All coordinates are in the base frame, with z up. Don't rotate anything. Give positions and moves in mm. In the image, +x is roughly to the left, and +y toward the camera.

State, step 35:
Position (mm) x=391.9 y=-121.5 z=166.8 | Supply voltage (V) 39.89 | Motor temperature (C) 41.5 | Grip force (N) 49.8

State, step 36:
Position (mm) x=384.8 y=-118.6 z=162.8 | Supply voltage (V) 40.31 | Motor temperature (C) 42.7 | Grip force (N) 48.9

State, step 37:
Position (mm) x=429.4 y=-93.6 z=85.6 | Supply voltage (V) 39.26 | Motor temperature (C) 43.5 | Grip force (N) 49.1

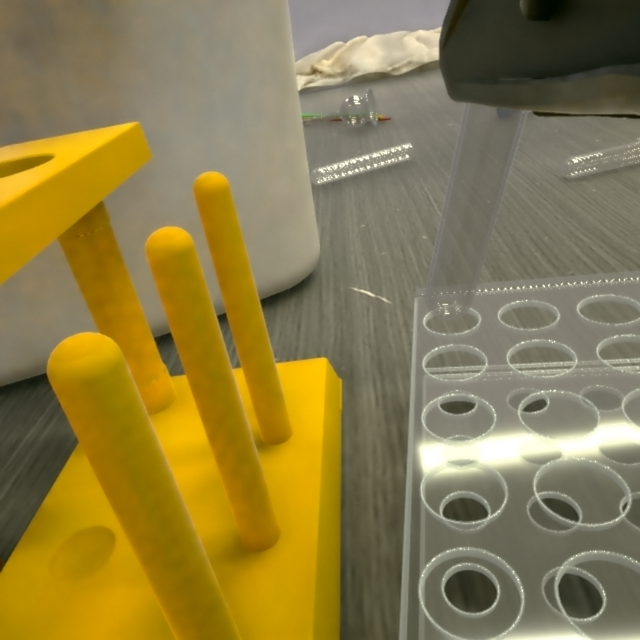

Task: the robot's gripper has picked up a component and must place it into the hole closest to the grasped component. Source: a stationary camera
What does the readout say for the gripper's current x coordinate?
429.4

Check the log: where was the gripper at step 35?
x=391.9 y=-121.5 z=166.8
